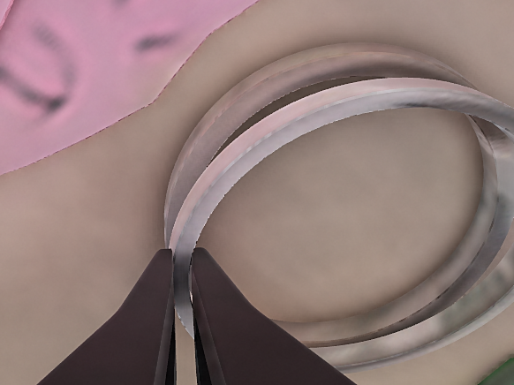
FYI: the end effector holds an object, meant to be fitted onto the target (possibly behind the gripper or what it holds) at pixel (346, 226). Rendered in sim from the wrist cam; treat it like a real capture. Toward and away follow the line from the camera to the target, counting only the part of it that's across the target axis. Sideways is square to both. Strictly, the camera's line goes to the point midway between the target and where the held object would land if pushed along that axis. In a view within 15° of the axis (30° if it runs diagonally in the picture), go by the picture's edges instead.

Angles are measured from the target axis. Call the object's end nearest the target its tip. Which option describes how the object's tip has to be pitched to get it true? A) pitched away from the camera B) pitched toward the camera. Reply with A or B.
A
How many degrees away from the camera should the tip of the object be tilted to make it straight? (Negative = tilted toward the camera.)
4.7°
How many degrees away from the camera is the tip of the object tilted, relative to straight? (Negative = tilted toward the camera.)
-4.7°
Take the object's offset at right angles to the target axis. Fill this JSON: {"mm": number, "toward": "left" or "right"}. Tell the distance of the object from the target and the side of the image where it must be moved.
{"mm": 1, "toward": "right"}
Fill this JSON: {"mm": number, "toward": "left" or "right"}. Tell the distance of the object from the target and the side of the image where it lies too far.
{"mm": 1, "toward": "left"}
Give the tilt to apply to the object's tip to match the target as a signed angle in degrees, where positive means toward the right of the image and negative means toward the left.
-7.0°
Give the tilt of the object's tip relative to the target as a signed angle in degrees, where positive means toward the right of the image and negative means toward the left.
+7.0°
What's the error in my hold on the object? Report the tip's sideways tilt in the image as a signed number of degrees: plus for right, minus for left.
7.0°
